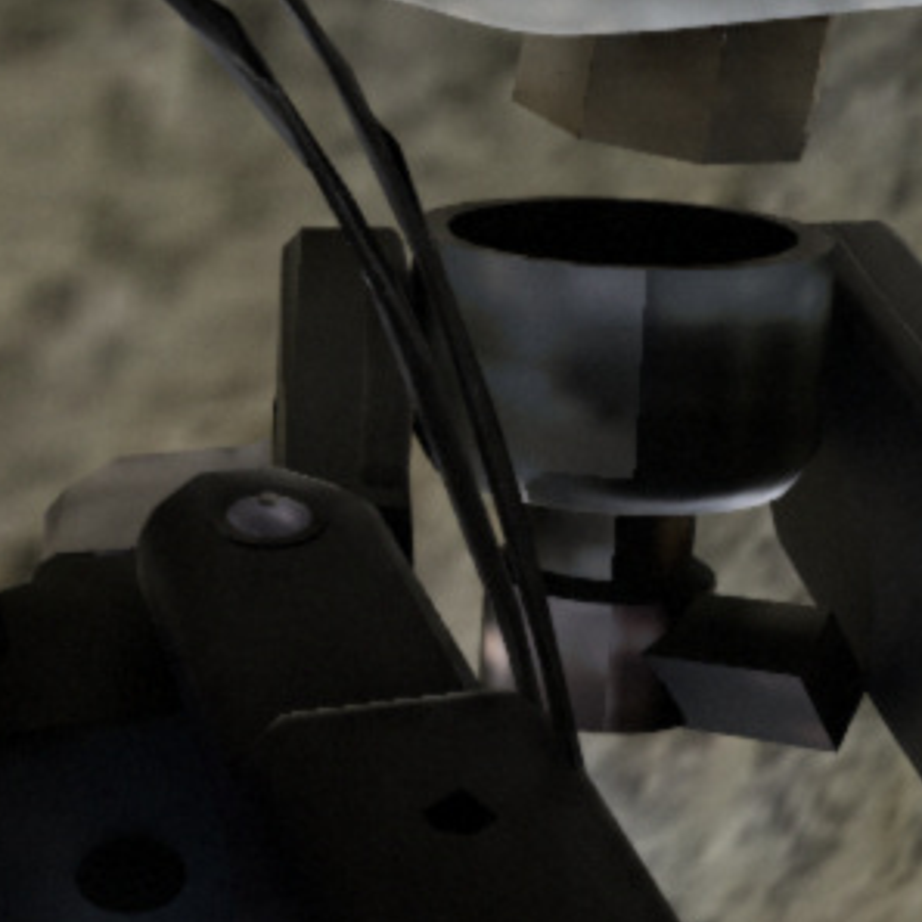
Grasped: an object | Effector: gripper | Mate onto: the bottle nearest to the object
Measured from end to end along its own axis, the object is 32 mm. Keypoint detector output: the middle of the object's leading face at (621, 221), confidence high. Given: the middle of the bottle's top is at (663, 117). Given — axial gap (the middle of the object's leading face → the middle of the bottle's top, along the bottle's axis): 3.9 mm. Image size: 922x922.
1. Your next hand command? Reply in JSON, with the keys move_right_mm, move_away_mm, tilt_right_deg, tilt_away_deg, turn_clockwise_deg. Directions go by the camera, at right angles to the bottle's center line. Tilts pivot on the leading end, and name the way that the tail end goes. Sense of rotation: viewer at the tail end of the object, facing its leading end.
{"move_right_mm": 1.3, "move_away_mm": 11.6, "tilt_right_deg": -6, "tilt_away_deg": 5, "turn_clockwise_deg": 0}
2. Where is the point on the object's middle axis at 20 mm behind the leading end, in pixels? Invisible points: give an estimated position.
(601, 535)
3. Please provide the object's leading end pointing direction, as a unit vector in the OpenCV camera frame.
[0.04, -0.99, -0.16]
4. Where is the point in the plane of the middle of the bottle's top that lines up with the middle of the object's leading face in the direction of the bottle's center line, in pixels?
(632, 161)
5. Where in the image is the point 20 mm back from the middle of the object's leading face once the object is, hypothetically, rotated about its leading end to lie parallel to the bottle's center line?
(567, 519)
